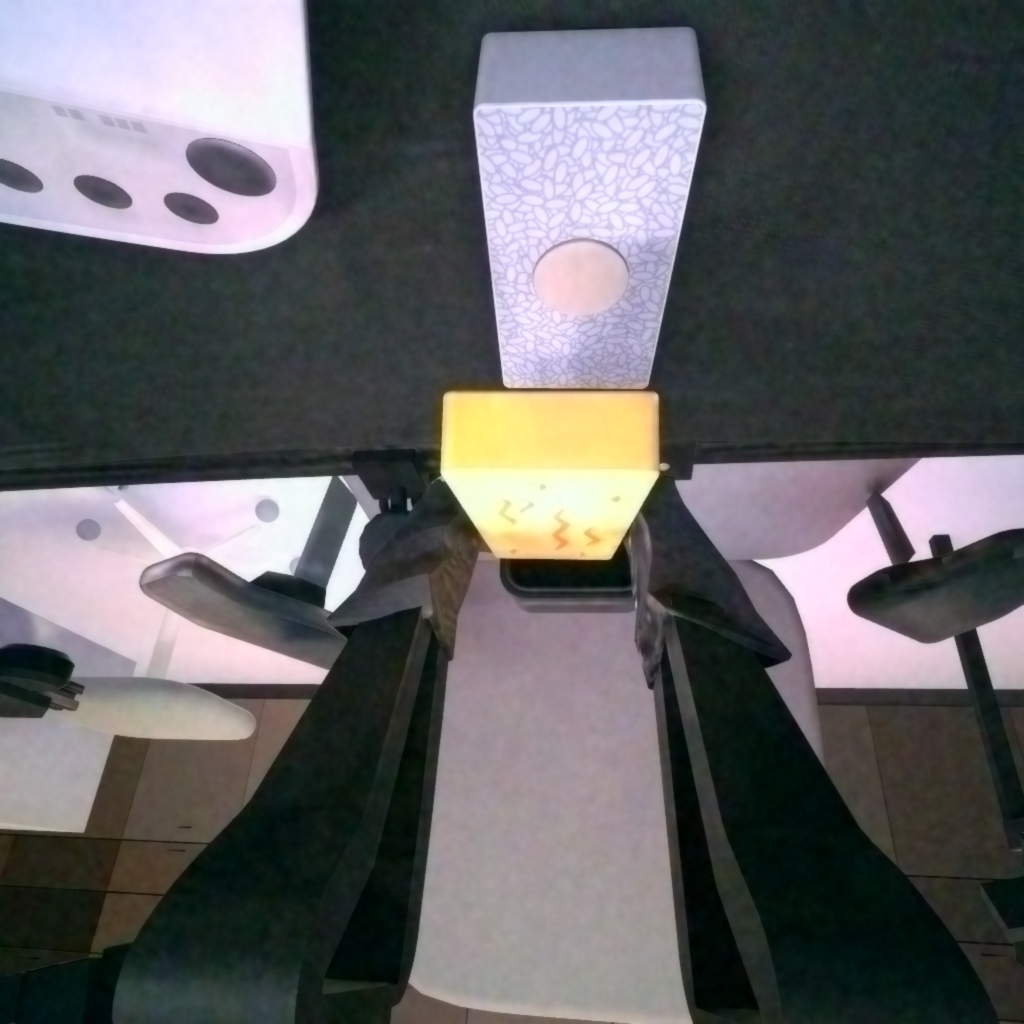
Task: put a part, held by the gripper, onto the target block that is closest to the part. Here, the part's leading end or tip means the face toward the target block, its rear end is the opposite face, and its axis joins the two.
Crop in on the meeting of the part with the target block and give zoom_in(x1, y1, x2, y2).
zoom_in(310, 80, 880, 650)
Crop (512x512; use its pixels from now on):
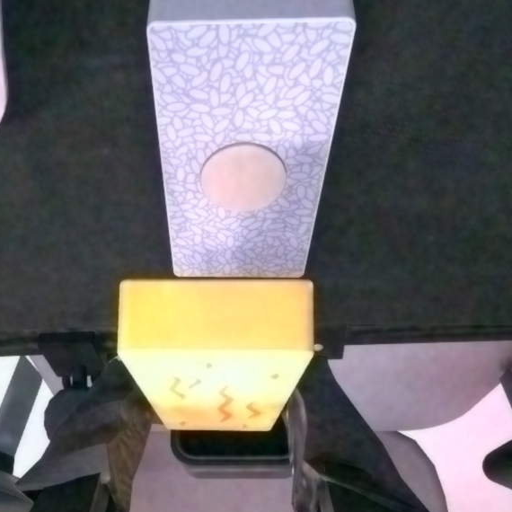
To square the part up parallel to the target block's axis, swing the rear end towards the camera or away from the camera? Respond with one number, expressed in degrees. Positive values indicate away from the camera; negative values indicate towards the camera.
-18
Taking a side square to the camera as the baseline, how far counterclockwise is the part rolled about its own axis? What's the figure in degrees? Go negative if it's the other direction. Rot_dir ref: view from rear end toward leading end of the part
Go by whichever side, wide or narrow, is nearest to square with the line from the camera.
1
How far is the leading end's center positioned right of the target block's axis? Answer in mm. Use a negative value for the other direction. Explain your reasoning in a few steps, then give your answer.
Leading end at (217, 348), target block at (243, 181)
Gap along the axis ≈ 43.5 mm
Pushed straight on, it lands at (221, 181)
Its miss has a component of 22.3 px left
Scale that way ≈ 4.56 px/mm
Offset = 22.3 / 4.56 = 4.9 mm
=> -4.9
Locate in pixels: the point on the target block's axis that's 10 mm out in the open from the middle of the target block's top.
(243, 215)
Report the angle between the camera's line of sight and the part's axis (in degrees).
75 deg
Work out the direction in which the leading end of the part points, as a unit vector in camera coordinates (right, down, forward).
[0.02, -0.98, 0.19]
